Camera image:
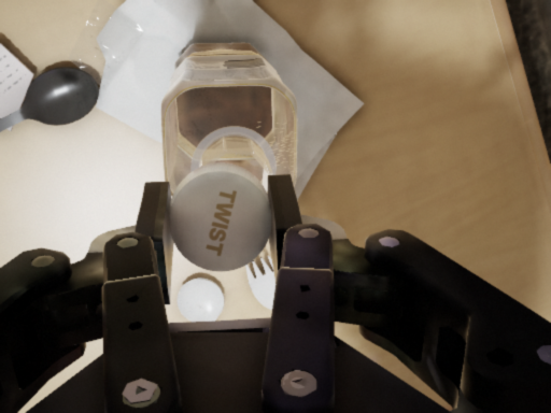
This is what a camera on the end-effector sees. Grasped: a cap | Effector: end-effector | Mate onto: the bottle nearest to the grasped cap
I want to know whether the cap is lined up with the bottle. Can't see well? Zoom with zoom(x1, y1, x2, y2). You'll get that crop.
zoom(110, 100, 280, 270)
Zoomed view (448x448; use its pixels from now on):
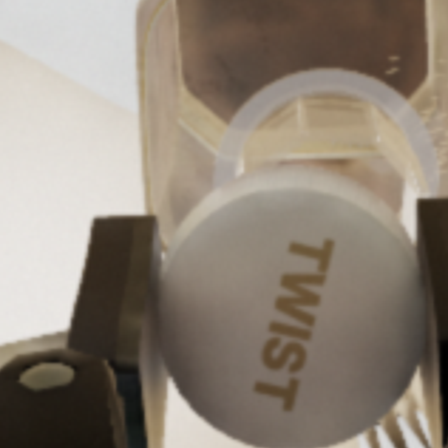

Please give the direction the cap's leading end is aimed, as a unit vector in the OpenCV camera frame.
[-0.09, -0.11, 0.99]

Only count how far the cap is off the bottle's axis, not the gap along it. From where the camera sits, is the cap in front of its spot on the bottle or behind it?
behind

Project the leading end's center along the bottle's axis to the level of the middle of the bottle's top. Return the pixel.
(288, 241)

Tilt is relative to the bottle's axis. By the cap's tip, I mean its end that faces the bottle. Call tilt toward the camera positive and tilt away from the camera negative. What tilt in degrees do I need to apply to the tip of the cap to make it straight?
+14°

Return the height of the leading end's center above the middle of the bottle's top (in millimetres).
21

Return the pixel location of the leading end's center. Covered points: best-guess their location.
(291, 296)

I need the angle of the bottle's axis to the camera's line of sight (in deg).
18

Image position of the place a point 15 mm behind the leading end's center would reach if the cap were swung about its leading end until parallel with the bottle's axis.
(294, 342)

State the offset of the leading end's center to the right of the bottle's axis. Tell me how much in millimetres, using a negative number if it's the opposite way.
-6

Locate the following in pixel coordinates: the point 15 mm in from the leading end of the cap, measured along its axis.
(291, 311)

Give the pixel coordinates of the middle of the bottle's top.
(334, 222)

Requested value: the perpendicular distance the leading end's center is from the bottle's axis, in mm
7
